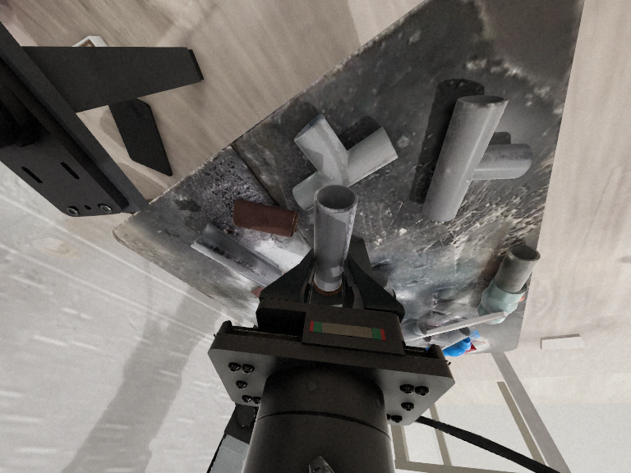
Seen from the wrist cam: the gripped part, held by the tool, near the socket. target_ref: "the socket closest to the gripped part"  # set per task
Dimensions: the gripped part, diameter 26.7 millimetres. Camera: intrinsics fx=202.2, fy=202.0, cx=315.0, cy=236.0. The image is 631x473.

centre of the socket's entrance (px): [330, 279]
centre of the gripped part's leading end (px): [328, 278]
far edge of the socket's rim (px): [326, 269]
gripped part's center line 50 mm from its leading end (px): [331, 245]
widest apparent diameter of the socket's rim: 28 px
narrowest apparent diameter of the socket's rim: 23 px
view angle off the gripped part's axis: 31°
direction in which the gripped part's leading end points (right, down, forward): [0.00, 0.67, 0.74]
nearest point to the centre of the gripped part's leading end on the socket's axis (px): [328, 274]
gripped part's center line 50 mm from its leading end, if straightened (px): [315, 242]
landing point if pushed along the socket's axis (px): [329, 283]
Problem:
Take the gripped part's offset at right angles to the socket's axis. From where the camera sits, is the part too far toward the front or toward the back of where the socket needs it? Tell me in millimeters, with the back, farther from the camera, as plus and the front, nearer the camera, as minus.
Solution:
-5 mm
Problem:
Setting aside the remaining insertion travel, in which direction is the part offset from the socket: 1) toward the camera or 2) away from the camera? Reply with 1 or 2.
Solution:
1
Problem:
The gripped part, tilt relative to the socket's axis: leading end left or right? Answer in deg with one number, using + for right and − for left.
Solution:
-13
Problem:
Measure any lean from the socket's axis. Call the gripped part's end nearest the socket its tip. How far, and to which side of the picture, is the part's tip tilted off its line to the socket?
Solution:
13° to the left
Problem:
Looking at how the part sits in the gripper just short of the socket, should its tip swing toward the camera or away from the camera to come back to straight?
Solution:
Its tip should swing 9° toward the camera.
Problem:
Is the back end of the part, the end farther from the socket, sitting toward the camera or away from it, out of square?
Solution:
Toward the camera
